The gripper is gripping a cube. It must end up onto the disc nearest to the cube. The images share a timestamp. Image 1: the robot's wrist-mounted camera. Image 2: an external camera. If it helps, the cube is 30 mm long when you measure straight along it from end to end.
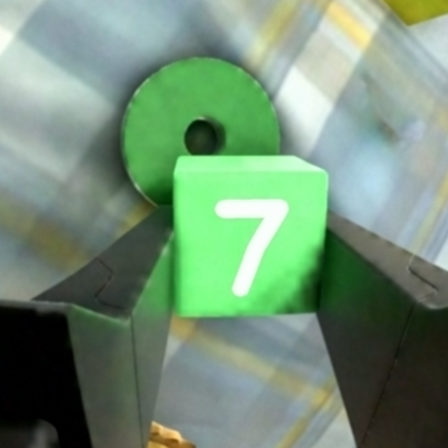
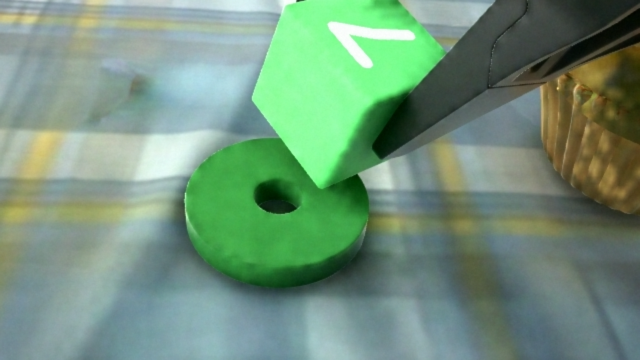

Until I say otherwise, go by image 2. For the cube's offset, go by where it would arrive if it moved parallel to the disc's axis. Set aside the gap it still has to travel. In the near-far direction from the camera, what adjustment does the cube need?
Move it nearer the camera.

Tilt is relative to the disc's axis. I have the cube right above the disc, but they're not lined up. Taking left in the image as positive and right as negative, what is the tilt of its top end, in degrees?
-14°

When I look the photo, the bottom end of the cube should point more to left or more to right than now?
right

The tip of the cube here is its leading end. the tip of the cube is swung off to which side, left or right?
left

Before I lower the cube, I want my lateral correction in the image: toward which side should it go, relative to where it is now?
The left.

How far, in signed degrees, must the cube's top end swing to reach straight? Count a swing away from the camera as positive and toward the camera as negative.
+9°

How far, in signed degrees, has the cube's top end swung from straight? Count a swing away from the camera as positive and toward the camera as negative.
-9°

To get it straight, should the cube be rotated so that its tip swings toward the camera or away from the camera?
Toward the camera
